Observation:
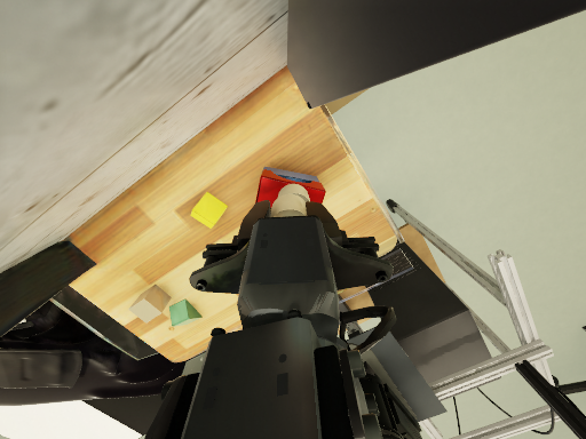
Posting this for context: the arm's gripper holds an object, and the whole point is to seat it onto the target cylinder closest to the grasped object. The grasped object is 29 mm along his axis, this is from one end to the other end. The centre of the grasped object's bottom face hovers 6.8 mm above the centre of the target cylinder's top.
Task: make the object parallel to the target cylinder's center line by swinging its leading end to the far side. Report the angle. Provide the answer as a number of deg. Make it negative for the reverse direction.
+2
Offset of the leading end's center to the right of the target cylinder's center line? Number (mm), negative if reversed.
-3.6
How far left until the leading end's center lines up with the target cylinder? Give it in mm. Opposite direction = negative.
-3.6
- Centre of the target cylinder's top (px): (294, 210)
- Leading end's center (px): (289, 211)
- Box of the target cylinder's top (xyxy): [276, 193, 312, 226]
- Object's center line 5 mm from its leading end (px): (289, 213)
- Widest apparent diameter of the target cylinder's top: 36 px
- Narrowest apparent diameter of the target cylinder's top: 33 px
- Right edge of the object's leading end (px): (308, 210)
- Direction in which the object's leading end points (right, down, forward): [-0.02, -0.43, 0.90]
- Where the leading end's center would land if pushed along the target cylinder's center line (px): (289, 208)
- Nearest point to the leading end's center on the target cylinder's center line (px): (294, 213)
